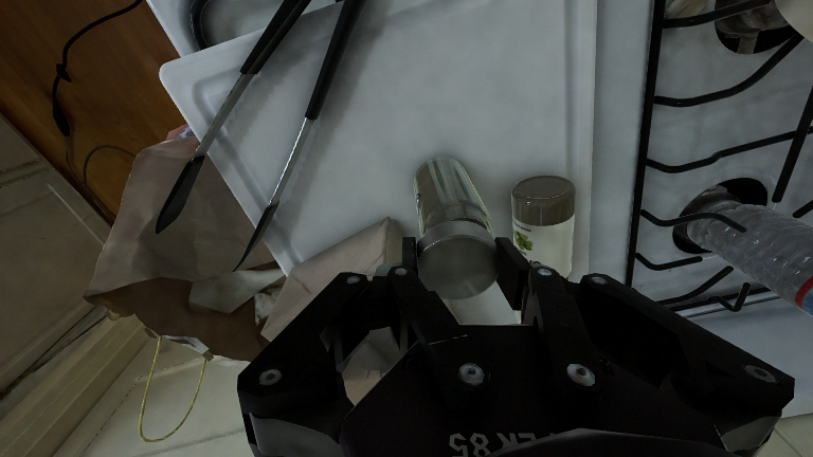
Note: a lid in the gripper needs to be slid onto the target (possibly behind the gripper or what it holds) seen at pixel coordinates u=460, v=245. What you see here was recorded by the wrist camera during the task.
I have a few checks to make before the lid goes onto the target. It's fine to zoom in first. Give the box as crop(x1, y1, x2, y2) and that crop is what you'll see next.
crop(370, 190, 530, 350)
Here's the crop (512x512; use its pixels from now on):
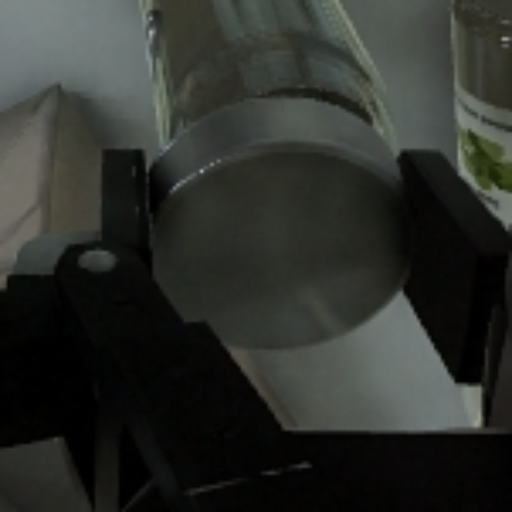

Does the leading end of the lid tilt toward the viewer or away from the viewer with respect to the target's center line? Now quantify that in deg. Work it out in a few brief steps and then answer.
Leading end at (269, 206)
10 mm back along its center line: (278, 245)
If it were straight, that would be at (279, 243)
The difference has a component of 1.1 px away from the viewer
At about 4.81 px/mm, that's 1.1 / 4.81 = 0.2 mm
Its back end leans asin(0.2 / 10) = 1° that way, so its leading end points toward the viewer
Final answer: Toward, 1 degree
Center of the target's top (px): (289, 175)
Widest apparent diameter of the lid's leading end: 266 px
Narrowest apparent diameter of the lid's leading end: 205 px
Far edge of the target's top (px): (314, 256)
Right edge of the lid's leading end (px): (400, 171)
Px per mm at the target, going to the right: 5.8
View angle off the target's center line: 37 degrees
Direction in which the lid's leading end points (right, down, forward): [-0.02, -0.55, 0.84]
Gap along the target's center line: 7.2 mm
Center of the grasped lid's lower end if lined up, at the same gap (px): (297, 199)
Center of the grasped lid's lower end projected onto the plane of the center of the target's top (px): (262, 182)
